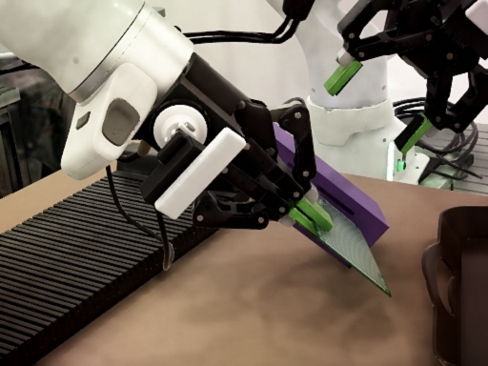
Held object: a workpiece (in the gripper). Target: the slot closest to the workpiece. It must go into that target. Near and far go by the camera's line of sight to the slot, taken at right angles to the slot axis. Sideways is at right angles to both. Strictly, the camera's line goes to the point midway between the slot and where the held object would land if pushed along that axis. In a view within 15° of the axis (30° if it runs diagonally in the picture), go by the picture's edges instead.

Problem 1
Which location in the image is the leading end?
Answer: (328, 202)
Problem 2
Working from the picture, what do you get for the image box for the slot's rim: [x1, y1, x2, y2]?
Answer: [286, 161, 355, 215]
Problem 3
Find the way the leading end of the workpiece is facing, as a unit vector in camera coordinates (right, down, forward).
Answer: [-0.09, -0.40, 0.91]
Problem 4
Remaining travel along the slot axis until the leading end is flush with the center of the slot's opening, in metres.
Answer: 0.0253 m
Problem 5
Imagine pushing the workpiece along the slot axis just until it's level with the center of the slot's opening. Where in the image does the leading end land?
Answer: (323, 191)
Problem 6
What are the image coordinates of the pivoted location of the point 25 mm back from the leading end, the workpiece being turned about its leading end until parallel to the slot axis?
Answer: (332, 214)
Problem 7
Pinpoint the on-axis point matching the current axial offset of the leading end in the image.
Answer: (325, 200)
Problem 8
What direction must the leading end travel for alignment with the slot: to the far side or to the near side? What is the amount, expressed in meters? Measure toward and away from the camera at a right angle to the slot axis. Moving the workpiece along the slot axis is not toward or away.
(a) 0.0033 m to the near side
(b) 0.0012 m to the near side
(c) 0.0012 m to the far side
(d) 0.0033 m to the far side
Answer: a
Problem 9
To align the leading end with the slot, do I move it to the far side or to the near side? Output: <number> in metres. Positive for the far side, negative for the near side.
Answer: -0.0033
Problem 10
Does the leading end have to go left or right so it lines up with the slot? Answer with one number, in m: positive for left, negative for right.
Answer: +0.0016
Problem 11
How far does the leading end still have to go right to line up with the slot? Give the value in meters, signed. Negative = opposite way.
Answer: -0.0016
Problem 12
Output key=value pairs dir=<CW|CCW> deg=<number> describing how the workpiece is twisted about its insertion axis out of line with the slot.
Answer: dir=CW deg=2.3
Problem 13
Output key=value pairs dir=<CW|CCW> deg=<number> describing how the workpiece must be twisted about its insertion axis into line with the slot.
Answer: dir=CCW deg=2.3
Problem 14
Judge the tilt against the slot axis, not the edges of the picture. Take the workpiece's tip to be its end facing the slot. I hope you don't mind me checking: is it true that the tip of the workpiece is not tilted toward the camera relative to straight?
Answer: No
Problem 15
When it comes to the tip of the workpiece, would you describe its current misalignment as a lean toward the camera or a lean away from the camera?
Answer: Toward
